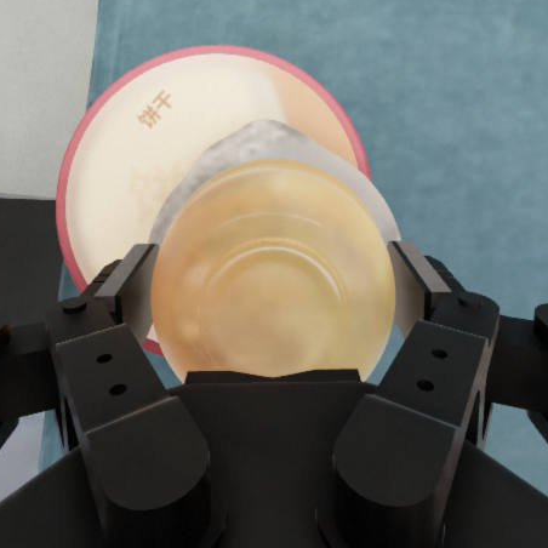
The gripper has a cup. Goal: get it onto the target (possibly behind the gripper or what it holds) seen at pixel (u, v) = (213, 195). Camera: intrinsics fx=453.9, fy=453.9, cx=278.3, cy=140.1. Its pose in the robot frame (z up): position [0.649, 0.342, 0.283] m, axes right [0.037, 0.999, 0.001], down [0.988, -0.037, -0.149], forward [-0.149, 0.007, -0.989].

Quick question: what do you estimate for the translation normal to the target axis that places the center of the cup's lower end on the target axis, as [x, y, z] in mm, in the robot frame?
[-21.9, -21.4, 0.0]
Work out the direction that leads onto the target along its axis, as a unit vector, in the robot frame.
[0.00, 0.00, -1.00]
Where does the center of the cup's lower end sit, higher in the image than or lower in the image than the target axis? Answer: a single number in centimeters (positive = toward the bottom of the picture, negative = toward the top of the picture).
2.11
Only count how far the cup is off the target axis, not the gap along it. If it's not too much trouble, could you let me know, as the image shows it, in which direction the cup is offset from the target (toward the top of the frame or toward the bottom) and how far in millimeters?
Toward the bottom of the frame, 21.1 mm
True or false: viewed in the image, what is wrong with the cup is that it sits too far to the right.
True
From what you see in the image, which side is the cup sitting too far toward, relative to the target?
The right
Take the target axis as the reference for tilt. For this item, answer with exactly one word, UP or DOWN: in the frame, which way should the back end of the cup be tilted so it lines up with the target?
UP
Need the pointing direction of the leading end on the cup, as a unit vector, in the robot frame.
[-0.07, 0.00, -1.00]
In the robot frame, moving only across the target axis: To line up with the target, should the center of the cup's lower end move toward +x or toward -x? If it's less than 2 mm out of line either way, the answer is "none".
-x
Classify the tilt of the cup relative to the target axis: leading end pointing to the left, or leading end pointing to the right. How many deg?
0.2 degrees left
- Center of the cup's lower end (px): (272, 255)
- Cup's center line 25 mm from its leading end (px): (272, 269)
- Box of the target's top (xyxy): [56, 44, 373, 365]
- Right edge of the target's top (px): (373, 195)
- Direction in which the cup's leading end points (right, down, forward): [0.00, 0.08, 1.00]
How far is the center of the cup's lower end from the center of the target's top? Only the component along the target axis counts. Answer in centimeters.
Can't tell exactly when looking along the axis: probably 0.00 to 1.80 cm. A side view would settle it.
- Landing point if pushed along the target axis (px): (273, 253)
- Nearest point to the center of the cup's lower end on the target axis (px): (211, 195)
